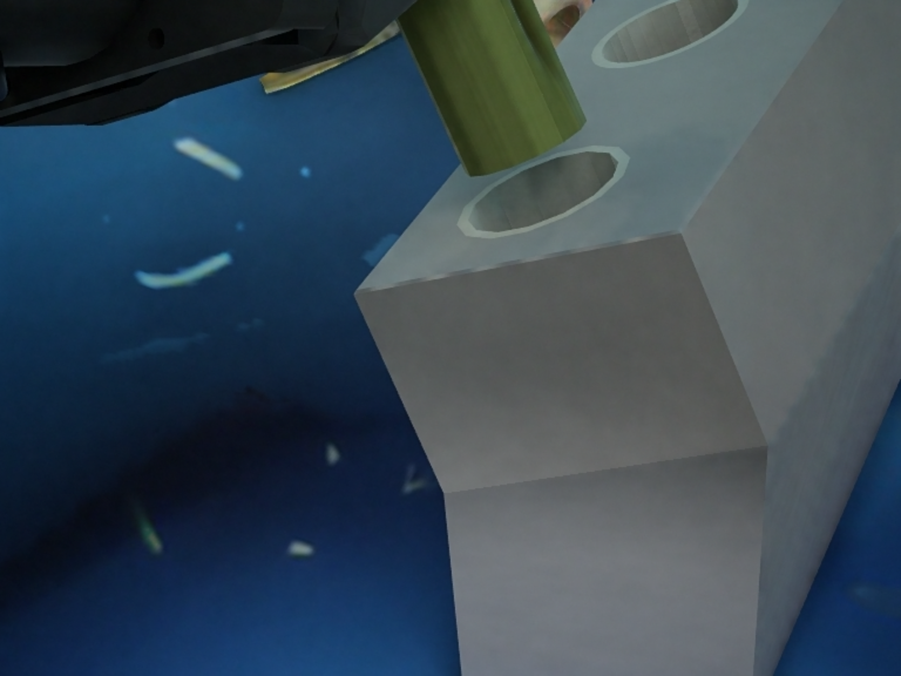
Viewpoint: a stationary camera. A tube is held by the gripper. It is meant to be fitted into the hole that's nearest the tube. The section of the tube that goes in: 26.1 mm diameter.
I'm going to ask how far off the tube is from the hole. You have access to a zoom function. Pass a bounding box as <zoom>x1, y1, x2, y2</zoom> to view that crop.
<zoom>400, 0, 770, 370</zoom>
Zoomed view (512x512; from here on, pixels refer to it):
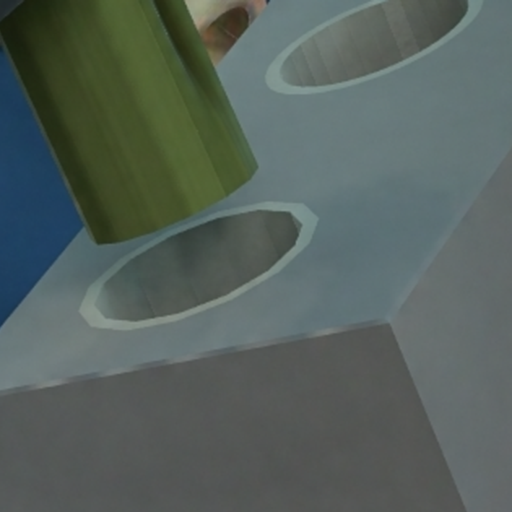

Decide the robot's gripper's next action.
Tilt the tube's back end 8 deg to the near side, pivoting on its leading end. Then slide it straight in.
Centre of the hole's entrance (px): x=198, y=264
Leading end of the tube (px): x=174, y=203
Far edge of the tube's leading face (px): x=167, y=186
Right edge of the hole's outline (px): x=301, y=220
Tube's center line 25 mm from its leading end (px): x=102, y=44
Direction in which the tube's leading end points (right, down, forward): [0.41, 0.88, 0.24]
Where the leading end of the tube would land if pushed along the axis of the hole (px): x=199, y=263
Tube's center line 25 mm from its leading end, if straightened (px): x=108, y=47
